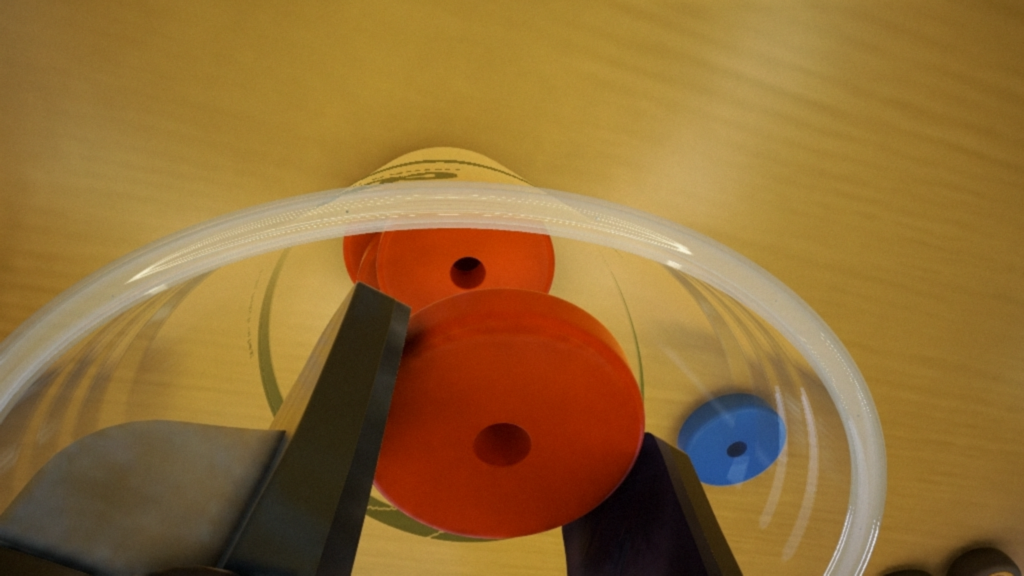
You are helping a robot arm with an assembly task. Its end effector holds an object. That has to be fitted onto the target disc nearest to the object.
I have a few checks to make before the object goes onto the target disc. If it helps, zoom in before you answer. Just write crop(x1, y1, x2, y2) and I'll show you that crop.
crop(190, 66, 700, 576)
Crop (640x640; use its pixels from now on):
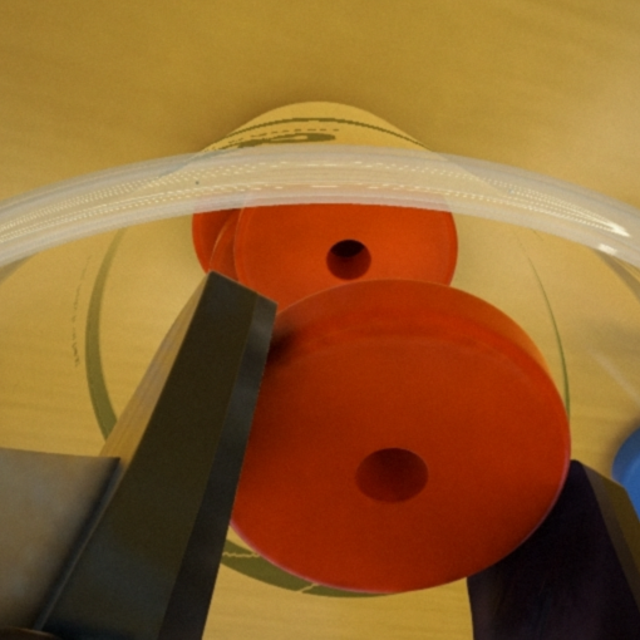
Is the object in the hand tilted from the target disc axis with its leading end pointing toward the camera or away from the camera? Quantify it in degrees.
0 degrees
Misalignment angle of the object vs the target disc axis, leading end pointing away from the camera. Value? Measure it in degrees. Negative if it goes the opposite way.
0
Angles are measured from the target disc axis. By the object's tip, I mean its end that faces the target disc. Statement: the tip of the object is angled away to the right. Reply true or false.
true
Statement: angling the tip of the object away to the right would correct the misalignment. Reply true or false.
false
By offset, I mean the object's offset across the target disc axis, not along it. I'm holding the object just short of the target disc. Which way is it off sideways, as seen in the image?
Right.
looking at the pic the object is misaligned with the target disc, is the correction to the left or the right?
to the left
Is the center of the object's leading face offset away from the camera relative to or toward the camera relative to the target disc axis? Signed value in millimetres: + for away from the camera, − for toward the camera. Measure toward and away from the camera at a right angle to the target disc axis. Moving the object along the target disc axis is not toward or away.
0.2
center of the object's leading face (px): (388,419)
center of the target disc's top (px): (348,260)
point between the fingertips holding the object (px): (386,443)
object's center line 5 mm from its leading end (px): (390,449)
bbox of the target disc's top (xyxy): [234, 153, 457, 353]
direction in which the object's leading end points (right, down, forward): [-0.06, -0.47, 0.88]
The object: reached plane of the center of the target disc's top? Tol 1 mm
no
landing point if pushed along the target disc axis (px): (363,260)
